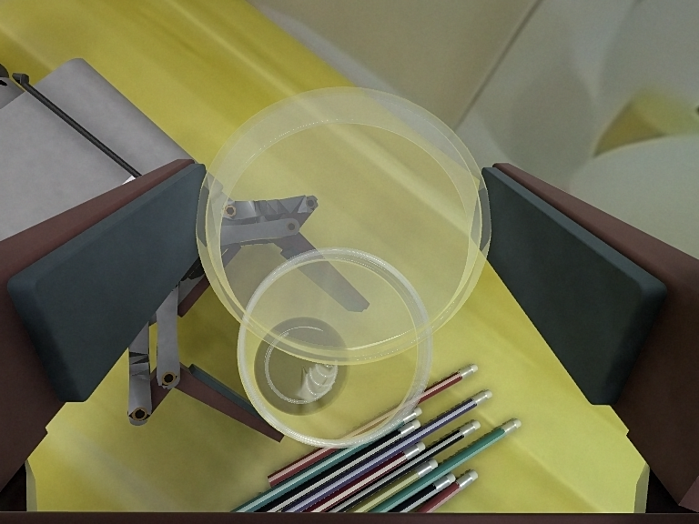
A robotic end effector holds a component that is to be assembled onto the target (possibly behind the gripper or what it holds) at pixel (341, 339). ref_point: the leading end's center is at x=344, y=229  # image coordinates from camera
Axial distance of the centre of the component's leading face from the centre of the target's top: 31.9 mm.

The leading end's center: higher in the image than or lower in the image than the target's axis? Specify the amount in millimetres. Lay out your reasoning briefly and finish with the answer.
Leading end at x=344, y=229, target at x=341, y=339
Gap along the axis ≈ 31.9 mm
Pushed straight on, it lands at x=328, y=264
Its miss has a component of 74.5 px toward the top of the picture
Scale that way ≈ 2.86 px/mm
Offset = 74.5 / 2.86 = 26.0 mm
Answer: higher, 26.0 mm

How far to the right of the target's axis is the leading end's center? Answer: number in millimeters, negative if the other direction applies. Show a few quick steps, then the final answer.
Leading end at x=344, y=229, target at x=341, y=339
Gap along the axis ≈ 31.9 mm
Pushed straight on, it lands at x=328, y=264
Its miss has a component of 13.5 px to the left
Scale that way ≈ 2.88 px/mm
Offset = 13.5 / 2.88 = 4.7 mm
Answer: -4.7

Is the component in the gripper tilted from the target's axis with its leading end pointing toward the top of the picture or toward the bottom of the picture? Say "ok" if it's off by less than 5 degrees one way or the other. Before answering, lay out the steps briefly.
Leading end at x=344, y=229
10 mm back along its center line: x=343, y=215
If it were straight, that would be at x=351, y=214
The difference has a component of 1.0 px toward the bottom of the picture
At about 3.66 px/mm, that's 1.0 / 3.66 = 0.3 mm
Its tail end leans asin(0.3 / 10) = 2° that way, so its leading end points toward the top of the picture
Answer: ok

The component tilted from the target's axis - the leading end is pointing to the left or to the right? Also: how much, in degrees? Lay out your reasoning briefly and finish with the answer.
Leading end at x=344, y=229
10 mm back along its center line: x=343, y=215
If it were straight, that would be at x=351, y=214
The difference has a component of 7.5 px to the left
At about 3.95 px/mm, that's 7.5 / 3.95 = 1.9 mm
Its tail end leans asin(1.9 / 10) = 11° that way, so its leading end points to the right
Answer: right, 11 degrees
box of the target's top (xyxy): [239, 247, 434, 447]
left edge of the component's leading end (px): x=213, y=229
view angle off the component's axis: 21 degrees
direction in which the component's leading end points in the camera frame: [0.00, 0.28, 0.96]
